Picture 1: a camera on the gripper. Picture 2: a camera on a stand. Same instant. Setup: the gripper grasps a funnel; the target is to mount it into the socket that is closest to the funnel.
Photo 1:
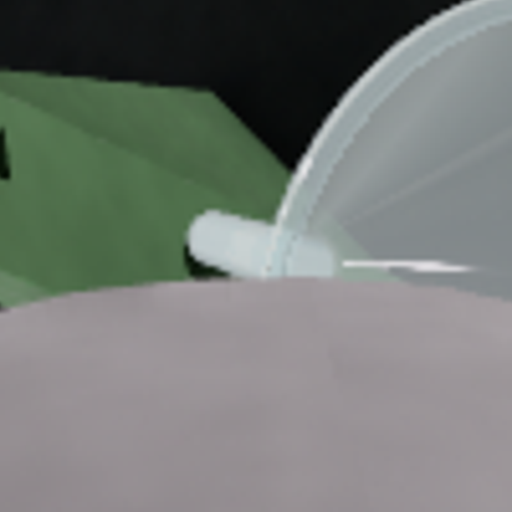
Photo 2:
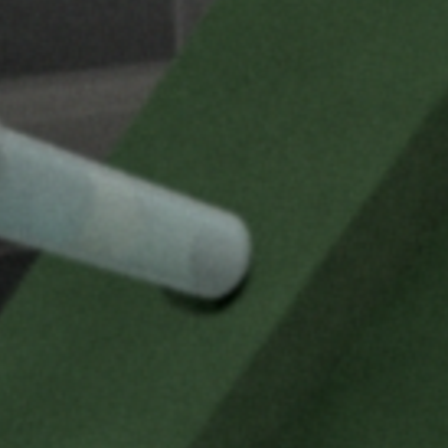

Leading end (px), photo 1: (211, 237)
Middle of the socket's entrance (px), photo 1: (211, 255)
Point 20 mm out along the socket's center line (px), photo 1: (262, 241)
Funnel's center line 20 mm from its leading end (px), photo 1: (257, 251)
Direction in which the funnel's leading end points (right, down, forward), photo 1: [-0.46, 0.08, 0.88]
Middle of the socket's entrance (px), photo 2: (201, 264)
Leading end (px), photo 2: (215, 255)
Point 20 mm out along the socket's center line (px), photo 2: (121, 248)
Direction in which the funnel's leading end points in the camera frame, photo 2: [0.66, 0.19, 0.73]
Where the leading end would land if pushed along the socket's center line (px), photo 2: (227, 257)
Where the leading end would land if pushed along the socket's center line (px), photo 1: (203, 239)
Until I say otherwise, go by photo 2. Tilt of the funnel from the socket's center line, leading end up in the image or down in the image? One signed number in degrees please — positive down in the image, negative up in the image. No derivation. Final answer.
5
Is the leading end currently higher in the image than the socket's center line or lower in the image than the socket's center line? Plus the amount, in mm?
1.3 mm higher
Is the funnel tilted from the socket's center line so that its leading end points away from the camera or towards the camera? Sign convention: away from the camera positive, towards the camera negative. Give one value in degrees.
-15
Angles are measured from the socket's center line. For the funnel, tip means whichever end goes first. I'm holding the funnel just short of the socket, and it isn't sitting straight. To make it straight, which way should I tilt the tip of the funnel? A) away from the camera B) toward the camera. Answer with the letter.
A
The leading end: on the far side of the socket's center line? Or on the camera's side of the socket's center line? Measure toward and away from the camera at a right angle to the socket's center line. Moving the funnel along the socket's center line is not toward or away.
Camera's side
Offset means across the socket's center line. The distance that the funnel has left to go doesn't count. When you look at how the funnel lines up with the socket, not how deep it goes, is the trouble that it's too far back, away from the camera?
No
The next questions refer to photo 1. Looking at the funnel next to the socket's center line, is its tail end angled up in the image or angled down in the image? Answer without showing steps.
Down
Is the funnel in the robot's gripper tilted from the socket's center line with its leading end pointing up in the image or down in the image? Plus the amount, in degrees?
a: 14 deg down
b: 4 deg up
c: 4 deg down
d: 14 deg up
d
